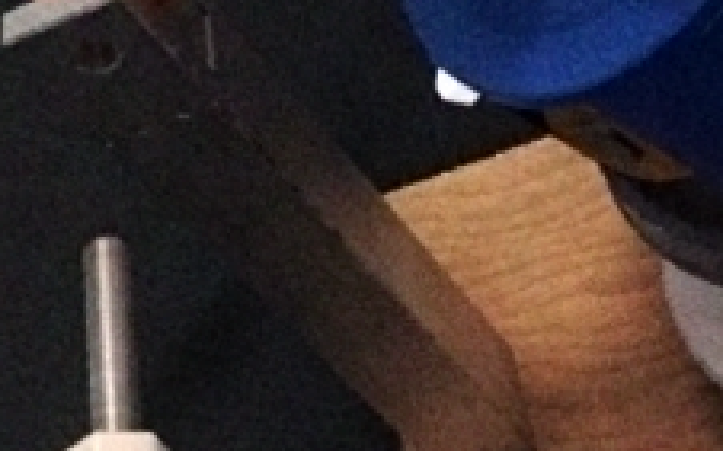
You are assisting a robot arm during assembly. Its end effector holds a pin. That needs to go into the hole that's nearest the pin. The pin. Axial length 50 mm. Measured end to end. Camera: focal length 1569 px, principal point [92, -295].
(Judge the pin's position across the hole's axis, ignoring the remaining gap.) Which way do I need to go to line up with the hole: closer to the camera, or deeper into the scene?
Closer to the camera.

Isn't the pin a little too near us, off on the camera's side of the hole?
No
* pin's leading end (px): [106, 244]
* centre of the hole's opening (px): [95, 57]
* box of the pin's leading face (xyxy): [84, 232, 128, 256]
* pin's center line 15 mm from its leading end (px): [111, 350]
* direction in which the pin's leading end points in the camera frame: [-0.04, -0.64, 0.76]
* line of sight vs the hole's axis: 52.2°
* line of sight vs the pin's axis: 59.2°
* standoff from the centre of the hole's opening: 26 mm
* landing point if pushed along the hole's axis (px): [99, 88]
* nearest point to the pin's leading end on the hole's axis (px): [102, 213]
